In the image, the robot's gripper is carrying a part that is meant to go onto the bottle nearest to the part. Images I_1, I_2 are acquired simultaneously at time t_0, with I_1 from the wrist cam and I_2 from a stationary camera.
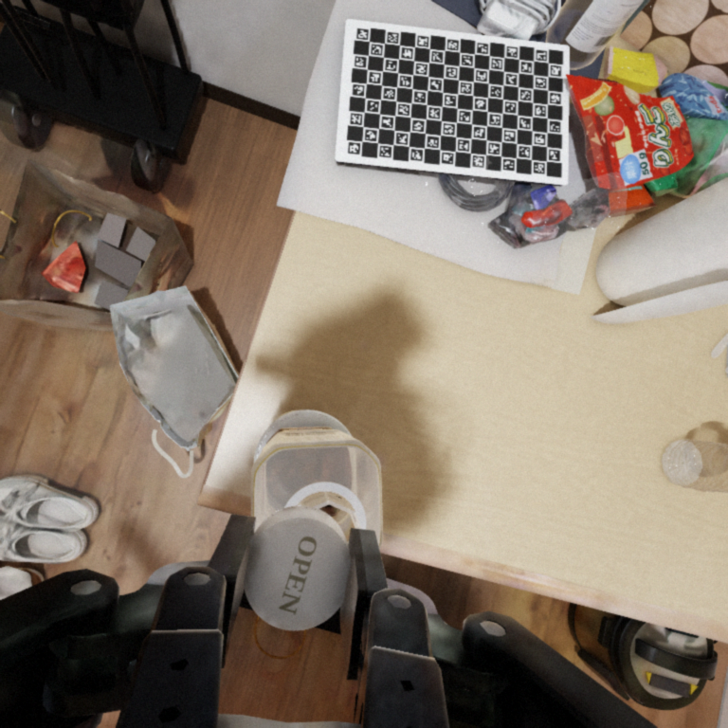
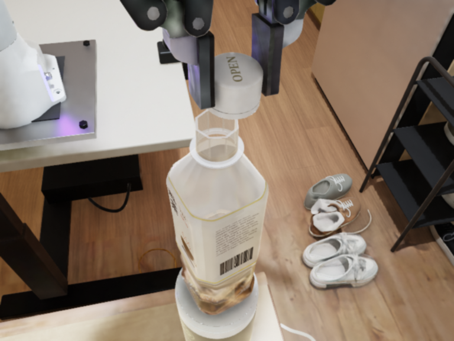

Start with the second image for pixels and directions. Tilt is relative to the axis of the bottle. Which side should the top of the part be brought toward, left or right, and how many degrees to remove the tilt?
Left, 3°

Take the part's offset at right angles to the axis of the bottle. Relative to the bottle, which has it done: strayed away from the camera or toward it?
away

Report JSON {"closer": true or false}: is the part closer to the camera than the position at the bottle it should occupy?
{"closer": false}

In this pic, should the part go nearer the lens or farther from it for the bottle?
Nearer

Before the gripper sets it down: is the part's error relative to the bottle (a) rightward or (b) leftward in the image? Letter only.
a

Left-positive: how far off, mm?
-7.9 mm

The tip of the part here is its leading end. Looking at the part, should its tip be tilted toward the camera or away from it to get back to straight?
toward

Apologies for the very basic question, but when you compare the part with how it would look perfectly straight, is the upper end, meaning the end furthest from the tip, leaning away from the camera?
No
